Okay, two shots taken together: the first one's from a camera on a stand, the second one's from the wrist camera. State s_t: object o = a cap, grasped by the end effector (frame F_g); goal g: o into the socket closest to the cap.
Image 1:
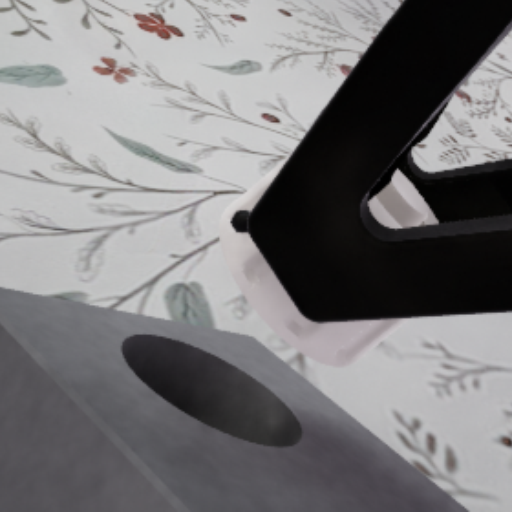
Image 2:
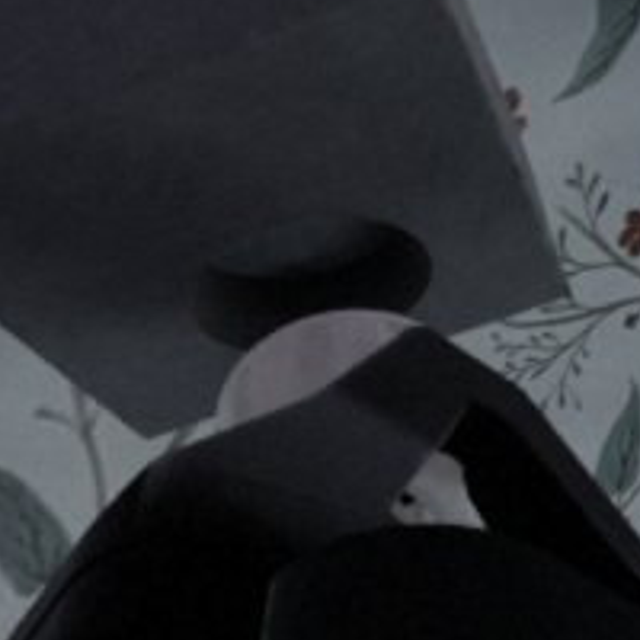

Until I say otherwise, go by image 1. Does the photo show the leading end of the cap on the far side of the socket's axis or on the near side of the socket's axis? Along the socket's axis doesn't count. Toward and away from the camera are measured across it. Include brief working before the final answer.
Image 1: leading end at [295, 281], socket at [215, 387]
Image 2: leading end at [348, 418], socket at [312, 290]
Let g be the gap along the axis, d the offset away from image 1's camera, and s the offset to the right in image 1
s ≈ 1.9 mm
In image 1 it looks 17.4 mm out along the axis: 0.95 g + 0.3 d = 17.4
In image 2 it looks 1.1 mm across the axis (right is positive): -0.65 d - 0.76 s = 1.1
Solving: g = 19.6 mm, d = -3.9 mm
Answer: Near side
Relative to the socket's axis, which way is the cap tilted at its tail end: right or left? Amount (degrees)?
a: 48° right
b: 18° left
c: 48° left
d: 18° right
d
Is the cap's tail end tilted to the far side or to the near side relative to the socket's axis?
Near side
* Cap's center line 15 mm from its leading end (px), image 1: [374, 217]
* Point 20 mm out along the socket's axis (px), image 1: [288, 268]
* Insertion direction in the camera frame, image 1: [-0.51, 0.86, -0.06]
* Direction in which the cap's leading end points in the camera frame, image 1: [-0.76, 0.62, 0.21]
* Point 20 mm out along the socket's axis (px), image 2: [342, 442]
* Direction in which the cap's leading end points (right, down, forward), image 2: [-0.15, -0.52, 0.84]
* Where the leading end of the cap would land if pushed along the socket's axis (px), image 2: [317, 269]
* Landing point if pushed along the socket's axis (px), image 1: [222, 402]
